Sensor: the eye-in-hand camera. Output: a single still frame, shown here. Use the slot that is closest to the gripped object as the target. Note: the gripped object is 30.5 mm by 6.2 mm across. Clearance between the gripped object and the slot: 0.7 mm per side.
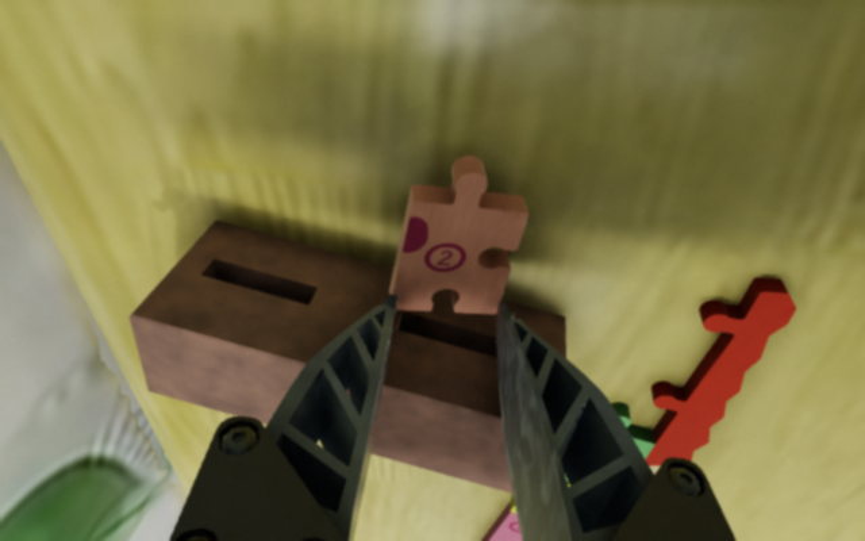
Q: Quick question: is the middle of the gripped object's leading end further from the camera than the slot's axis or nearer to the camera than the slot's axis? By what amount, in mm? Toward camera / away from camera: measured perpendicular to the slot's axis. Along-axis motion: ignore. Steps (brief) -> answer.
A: Leading end at [442, 303], slot at [452, 334]
Gap along the axis ≈ 8.6 mm
Pushed straight in, it lands at [436, 323]
Its miss has a component of 5.4 px further from the camera
Scale that way ≈ 2.5 px/mm
Offset = 5.4 / 2.5 = 2.2 mm
=> 2.2 mm further
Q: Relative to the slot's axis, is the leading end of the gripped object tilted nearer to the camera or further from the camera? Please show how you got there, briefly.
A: If it were straight, the gripped object would be seen about 46° from end-on
It's seen about 41° from end-on
Its back end leans 46 - 41 = 5° nearer to the camera, so its leading end points further from the camera
=> Further
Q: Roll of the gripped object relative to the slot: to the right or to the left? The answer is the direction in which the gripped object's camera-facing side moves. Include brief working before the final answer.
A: Across its leading end, its midline runs from [388, 300] to [494, 306]
Matched to the slot, that would run from [390, 288] to [494, 318]
So it's rolled about 17° to the right
=> Right
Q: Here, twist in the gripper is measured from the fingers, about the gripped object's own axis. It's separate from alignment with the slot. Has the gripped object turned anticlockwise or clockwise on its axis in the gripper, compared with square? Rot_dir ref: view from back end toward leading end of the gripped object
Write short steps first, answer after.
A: Across its leading end, its midline runs from [388, 300] to [494, 306]
Square in the fingers, that would run from [389, 294] to [495, 312]
So it's rolled about 8° anticlockwise
=> Anticlockwise
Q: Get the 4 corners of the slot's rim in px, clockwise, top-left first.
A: [402, 311], [506, 340], [504, 359], [396, 329]
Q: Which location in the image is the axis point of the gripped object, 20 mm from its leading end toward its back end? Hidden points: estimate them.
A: [458, 254]
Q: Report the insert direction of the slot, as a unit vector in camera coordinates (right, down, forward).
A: [-0.20, 0.73, 0.65]
